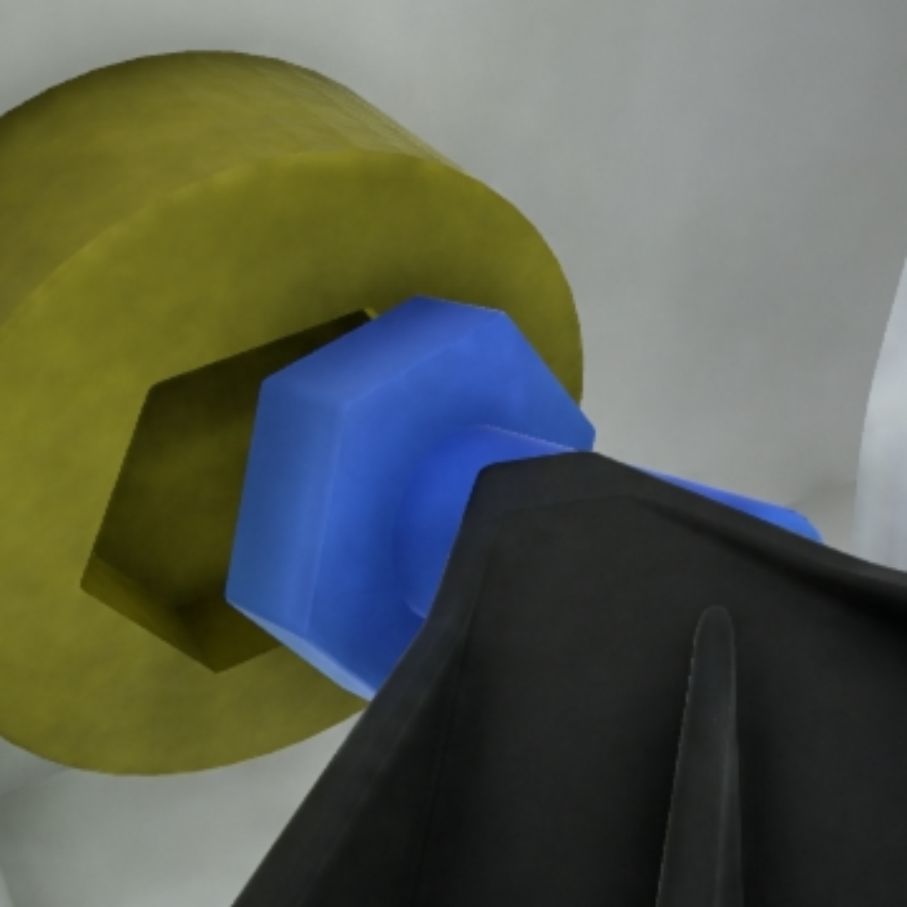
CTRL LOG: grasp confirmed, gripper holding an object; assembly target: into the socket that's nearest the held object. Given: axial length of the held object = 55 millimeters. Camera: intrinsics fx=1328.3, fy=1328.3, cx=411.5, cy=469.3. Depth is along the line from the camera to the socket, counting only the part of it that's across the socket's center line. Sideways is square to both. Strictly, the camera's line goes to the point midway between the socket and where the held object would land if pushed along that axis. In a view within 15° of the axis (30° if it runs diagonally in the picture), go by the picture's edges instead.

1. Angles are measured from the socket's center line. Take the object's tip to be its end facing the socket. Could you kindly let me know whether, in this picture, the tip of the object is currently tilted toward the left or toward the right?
The tip is tilted toward the left.
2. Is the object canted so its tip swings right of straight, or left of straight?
Left
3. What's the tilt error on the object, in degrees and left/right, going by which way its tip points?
20° left
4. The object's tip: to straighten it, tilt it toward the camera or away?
Toward, by 6°.
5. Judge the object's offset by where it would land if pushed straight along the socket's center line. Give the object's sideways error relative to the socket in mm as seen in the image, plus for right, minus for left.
+8.9 mm
